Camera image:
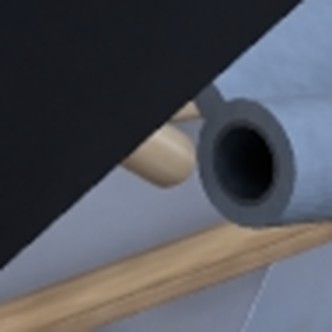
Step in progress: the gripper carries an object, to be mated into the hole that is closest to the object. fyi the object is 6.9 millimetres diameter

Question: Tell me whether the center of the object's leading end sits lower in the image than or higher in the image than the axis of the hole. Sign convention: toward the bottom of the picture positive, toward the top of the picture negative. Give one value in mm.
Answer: -0.8
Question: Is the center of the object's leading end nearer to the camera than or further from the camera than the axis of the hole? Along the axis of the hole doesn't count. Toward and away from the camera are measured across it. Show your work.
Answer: Leading end at (173, 162), hole at (244, 163)
Gap along the axis ≈ 4.2 mm
Pushed straight in, it lands at (200, 160)
Its miss has a component of 43.7 px further from the camera
Scale that way ≈ 6.51 px/mm
Offset = 43.7 / 6.51 = 6.7 mm
=> further
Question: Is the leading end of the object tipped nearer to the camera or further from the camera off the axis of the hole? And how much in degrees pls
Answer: further, 13°
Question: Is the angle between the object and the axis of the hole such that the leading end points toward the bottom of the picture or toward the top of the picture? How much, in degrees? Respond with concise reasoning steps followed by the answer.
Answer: Leading end at (173, 162)
10 mm back along its center line: (123, 132)
If it were straight, that would be at (108, 167)
The difference has a component of 34.1 px toward the top of the picture
At about 8.97 px/mm, that's 34.1 / 8.97 = 3.8 mm
Its rear end leans asin(3.8 / 10) = 22° that way, so its leading end points toward the bottom of the picture
=> down, 22°
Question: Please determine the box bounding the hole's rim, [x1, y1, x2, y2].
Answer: [217, 126, 273, 200]
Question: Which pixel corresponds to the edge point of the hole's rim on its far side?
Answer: (217, 165)
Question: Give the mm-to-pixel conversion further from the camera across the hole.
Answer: 6.7
